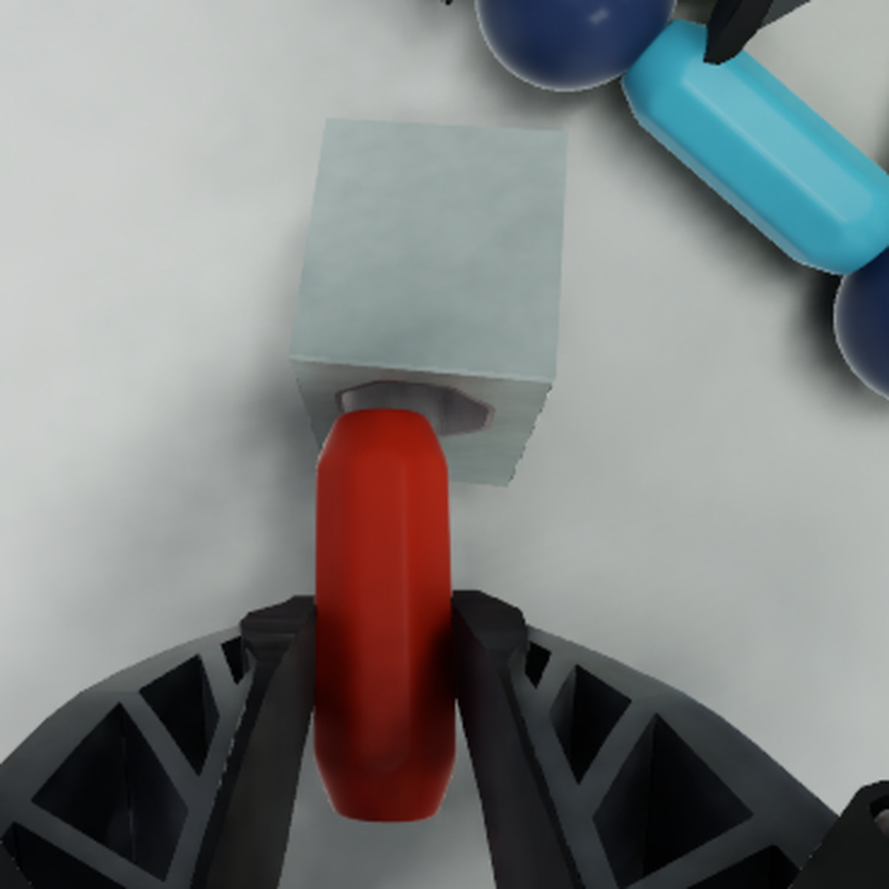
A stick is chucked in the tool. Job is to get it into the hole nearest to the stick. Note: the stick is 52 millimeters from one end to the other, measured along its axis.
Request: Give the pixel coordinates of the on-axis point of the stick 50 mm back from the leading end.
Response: (385, 796)
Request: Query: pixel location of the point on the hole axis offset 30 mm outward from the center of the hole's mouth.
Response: (391, 623)
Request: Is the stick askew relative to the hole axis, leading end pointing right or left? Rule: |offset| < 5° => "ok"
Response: left
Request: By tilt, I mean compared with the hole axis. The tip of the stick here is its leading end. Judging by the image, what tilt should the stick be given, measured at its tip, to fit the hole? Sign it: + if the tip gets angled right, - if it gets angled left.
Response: 7°
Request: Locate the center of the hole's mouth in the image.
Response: (414, 411)
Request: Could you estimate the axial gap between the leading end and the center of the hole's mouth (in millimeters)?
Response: 1.7 mm
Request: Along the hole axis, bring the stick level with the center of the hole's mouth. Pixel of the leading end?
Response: (382, 407)
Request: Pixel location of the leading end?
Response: (381, 418)
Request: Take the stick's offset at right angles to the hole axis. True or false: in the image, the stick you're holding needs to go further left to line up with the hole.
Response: False
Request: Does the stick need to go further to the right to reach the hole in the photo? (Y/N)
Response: Y
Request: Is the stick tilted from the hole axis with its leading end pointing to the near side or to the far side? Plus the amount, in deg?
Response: near side, 5°
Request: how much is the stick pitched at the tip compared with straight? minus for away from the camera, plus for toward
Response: +5°
